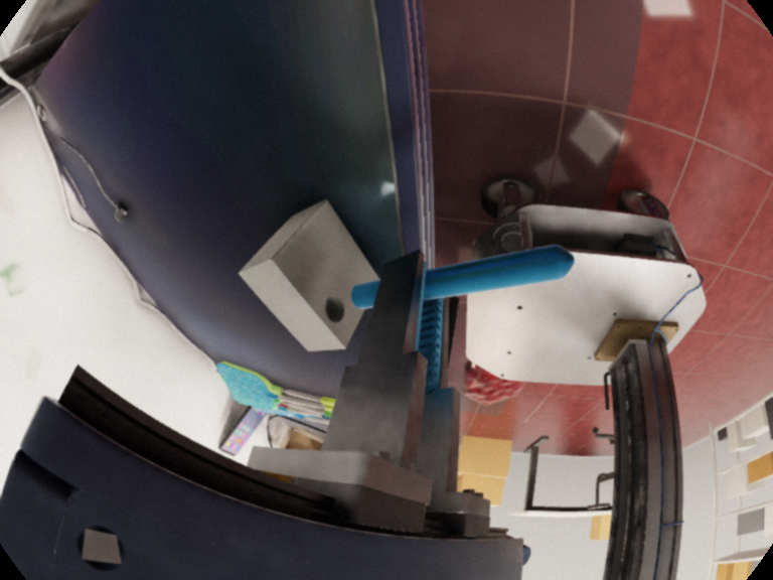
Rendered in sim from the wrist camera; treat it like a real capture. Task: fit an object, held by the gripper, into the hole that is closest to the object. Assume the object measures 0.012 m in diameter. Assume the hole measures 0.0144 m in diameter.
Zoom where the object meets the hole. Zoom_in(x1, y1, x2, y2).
zoom_in(270, 250, 380, 360)
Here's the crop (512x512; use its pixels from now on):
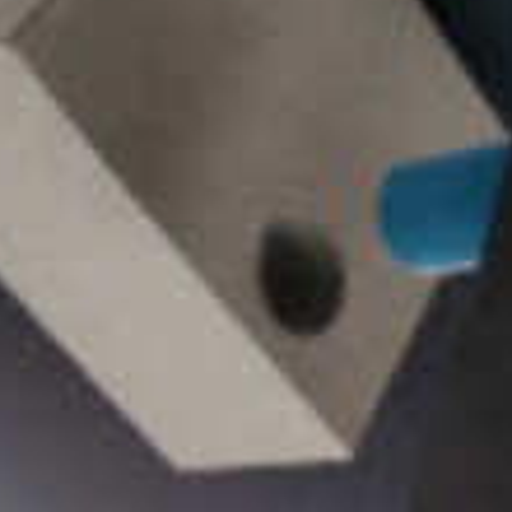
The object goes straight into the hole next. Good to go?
Not yet. Tilt the object's rear end 4° away from the camera, pivoting on its leading end. Move the object 4 mm down in the image and 4 mm away from the camera. Then slide it straight in.
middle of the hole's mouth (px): [302, 274]
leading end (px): [415, 216]
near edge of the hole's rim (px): [258, 283]
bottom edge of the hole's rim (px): [314, 336]
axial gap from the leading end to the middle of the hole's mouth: 21 mm
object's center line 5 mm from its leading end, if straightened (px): [453, 209]
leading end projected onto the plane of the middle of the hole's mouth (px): [269, 246]
